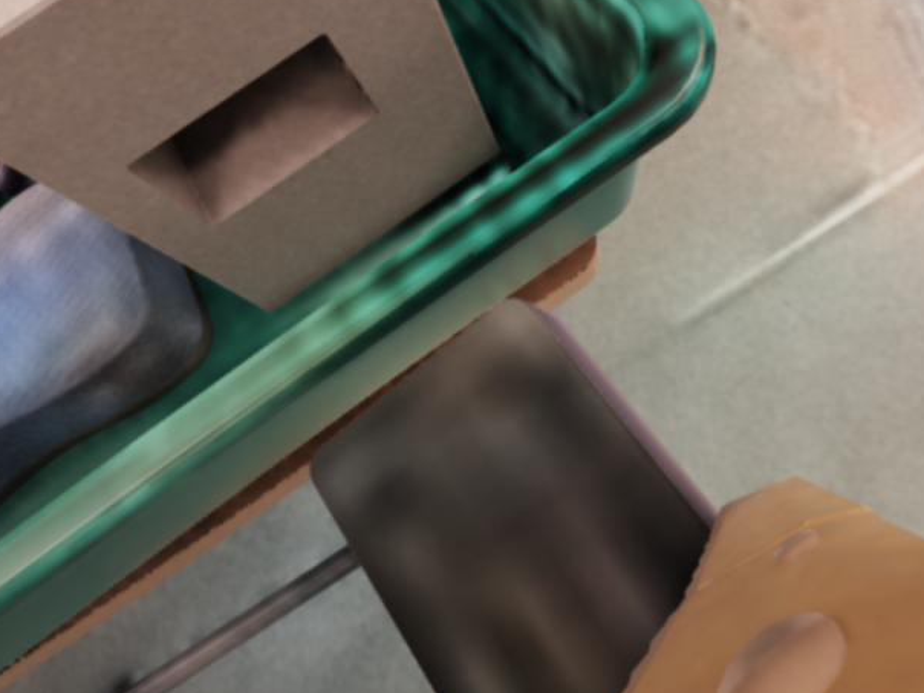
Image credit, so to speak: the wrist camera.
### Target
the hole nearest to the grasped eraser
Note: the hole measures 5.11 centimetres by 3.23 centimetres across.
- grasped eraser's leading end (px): (435, 375)
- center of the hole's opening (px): (264, 137)
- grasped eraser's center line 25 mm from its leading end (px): (511, 486)
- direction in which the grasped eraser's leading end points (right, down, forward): [-0.58, -0.74, 0.34]
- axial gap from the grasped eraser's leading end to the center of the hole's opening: 69 mm
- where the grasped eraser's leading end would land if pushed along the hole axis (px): (293, 142)
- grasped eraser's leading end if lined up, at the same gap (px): (406, 381)
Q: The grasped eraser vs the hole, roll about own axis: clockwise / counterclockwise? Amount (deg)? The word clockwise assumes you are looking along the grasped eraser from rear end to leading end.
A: counterclockwise, 9°
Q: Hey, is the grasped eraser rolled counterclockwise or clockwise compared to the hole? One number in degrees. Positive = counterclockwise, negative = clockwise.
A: 9
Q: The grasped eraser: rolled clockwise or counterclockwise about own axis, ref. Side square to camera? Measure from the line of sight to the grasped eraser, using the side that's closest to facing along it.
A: counterclockwise
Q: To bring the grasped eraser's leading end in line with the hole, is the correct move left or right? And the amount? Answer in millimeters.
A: left, 5 mm
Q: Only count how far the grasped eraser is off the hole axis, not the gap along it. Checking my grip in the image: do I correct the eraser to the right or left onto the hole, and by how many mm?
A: Left, 5 mm
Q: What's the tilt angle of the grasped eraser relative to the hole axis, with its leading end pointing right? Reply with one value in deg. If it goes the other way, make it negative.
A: -3
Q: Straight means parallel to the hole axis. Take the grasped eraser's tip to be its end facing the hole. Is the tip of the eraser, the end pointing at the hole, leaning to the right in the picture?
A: No
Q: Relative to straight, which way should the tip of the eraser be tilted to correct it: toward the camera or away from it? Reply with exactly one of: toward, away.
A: away
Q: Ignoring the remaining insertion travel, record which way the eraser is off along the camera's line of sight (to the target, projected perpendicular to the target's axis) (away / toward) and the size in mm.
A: Away, 6 mm
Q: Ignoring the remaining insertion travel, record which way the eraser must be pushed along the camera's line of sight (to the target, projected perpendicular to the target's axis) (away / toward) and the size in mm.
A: Toward, 6 mm
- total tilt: 8°
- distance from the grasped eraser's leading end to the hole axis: 8 mm
